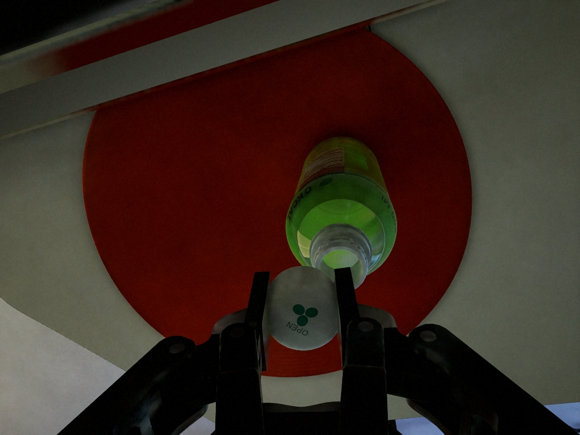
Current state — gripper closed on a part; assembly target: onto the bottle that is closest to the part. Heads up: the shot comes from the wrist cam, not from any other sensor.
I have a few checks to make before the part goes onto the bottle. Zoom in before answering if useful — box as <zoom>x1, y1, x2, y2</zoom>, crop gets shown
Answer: <zoom>250, 200, 420, 370</zoom>
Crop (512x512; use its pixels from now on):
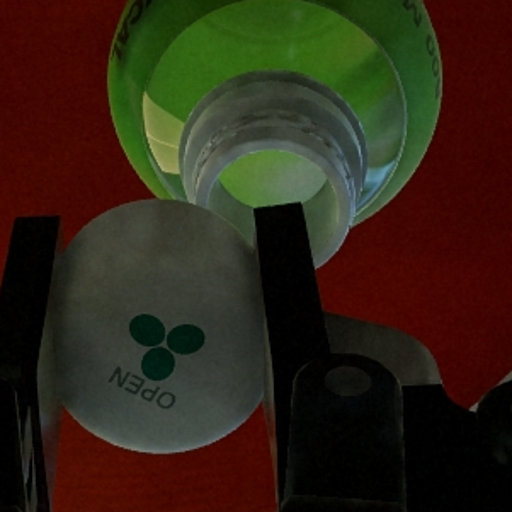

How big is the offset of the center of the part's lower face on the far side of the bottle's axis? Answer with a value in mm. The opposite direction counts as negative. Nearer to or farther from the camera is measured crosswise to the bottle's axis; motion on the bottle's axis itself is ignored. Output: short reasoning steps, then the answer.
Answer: Leading end at (159, 293), bottle at (272, 211)
Gap along the axis ≈ 27.8 mm
Pushed straight on, it lands at (173, 207)
Its miss has a component of 5.3 px away from the camera
Scale that way ≈ 5.71 px/mm
Offset = 5.3 / 5.71 = 0.9 mm
Final answer: 0.9

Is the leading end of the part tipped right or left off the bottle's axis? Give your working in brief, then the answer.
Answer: Leading end at (159, 293)
10 mm back along its center line: (159, 329)
If it were straight, that would be at (153, 330)
The difference has a component of 6.3 px right
At about 7.51 px/mm, that's 6.3 / 7.51 = 0.8 mm
Its back end leans asin(0.8 / 10) = 5° that way, so its leading end points left
Final answer: Left
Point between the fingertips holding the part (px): (159, 268)
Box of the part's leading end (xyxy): [53, 195, 266, 386]
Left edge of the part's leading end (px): (52, 286)
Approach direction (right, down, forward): [0.11, -0.32, 0.94]
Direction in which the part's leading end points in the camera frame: [0.02, -0.31, 0.95]
